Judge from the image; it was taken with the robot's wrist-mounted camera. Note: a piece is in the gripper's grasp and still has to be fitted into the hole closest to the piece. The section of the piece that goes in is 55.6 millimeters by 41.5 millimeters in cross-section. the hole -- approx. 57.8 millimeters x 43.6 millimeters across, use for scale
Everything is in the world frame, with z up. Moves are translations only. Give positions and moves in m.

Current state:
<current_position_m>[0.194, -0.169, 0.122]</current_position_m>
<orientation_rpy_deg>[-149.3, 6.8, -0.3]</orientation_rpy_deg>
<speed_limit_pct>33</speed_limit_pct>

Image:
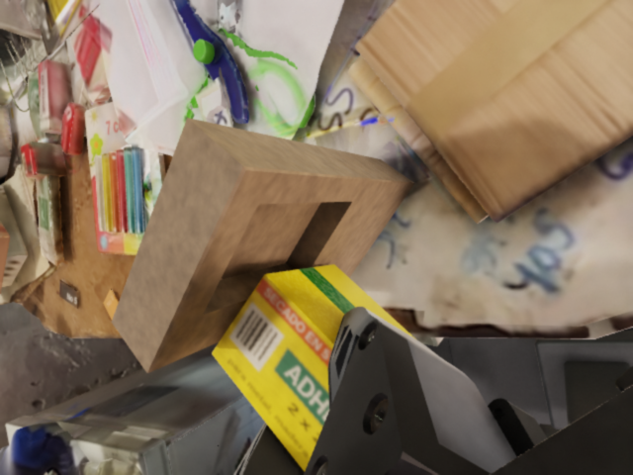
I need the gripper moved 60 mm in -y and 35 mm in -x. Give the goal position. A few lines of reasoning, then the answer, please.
Now at [0.194, -0.169, 0.122]
Move by [-0.035, -0.060, 0.000]
x: 0.194 - 0.035 = 0.159
y: -0.169 - 0.060 = -0.229
z: 0.122 + 0.000 = 0.122
Final answer: [0.159, -0.229, 0.122]
